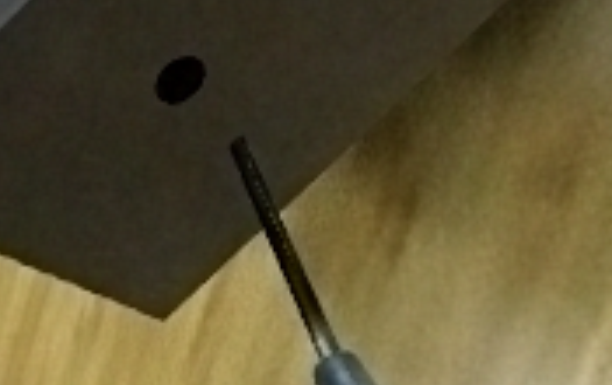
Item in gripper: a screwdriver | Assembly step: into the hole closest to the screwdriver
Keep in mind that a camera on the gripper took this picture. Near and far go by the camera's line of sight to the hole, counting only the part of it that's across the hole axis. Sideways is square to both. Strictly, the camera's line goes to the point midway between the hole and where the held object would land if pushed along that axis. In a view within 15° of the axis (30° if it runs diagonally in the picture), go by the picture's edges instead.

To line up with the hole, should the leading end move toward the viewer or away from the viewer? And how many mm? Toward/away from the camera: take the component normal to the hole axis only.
0 mm
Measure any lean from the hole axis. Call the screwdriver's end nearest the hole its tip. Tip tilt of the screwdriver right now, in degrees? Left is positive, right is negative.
-13°
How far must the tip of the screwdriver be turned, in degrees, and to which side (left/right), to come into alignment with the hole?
13 degrees, left
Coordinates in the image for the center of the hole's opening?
(180,80)
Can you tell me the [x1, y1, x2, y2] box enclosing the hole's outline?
[155, 56, 205, 103]
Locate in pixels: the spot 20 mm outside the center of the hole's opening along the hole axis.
(284,203)
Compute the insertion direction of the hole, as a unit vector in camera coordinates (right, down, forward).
[-0.55, -0.65, 0.53]
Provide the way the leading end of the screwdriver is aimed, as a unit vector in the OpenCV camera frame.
[-0.36, -0.76, 0.55]
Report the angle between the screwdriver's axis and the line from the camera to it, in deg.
51
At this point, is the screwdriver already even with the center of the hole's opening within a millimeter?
No
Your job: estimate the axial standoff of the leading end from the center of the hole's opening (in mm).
11
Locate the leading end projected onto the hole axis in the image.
(235,145)
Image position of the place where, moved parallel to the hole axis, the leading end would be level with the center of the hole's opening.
(180,76)
